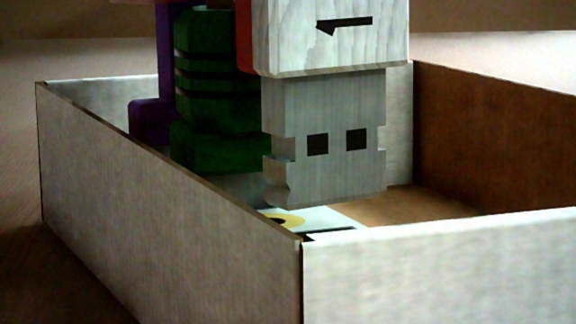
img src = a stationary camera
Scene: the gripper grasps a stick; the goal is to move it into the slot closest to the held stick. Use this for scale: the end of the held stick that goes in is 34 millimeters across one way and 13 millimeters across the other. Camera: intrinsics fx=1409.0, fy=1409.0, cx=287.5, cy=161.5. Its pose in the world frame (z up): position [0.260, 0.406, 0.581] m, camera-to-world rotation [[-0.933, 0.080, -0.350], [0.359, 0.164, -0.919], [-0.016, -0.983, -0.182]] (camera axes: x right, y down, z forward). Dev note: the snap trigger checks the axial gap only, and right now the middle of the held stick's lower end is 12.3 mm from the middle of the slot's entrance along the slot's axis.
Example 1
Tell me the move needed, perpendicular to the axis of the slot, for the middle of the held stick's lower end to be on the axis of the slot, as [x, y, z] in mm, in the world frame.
[6.3, -4.9, 0.0]
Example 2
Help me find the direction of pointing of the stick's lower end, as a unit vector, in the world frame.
[0.00, -0.01, -1.00]
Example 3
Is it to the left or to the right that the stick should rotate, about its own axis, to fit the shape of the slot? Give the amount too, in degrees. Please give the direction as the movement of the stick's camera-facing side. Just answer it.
Left, 10.3°
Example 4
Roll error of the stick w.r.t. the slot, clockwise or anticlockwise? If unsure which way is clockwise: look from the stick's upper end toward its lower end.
Anticlockwise
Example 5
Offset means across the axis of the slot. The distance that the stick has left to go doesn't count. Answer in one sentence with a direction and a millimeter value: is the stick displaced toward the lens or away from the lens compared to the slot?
It is displaced 2.2 mm toward the lens.
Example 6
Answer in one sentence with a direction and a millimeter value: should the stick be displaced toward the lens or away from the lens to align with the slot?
It should be displaced 2.2 mm away from the lens.
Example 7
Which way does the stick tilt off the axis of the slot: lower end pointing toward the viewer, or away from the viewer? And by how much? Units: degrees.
Away, 0.5°
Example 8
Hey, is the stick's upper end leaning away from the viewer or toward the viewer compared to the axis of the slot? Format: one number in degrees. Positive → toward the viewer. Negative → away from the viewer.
0.5
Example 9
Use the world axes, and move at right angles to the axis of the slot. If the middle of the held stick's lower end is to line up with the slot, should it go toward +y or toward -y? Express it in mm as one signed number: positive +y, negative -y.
-4.9
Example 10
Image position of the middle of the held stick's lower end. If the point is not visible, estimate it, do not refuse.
(325, 200)
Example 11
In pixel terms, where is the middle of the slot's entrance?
(299, 240)
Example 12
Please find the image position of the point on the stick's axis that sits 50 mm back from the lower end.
(323, 26)
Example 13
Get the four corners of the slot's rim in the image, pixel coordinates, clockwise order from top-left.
(225, 240), (348, 227), (373, 240), (246, 254)
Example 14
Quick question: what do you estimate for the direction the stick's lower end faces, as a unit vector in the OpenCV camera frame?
[0.02, 0.98, 0.19]
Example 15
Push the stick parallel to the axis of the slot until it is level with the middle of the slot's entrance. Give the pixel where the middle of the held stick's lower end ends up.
(325, 242)
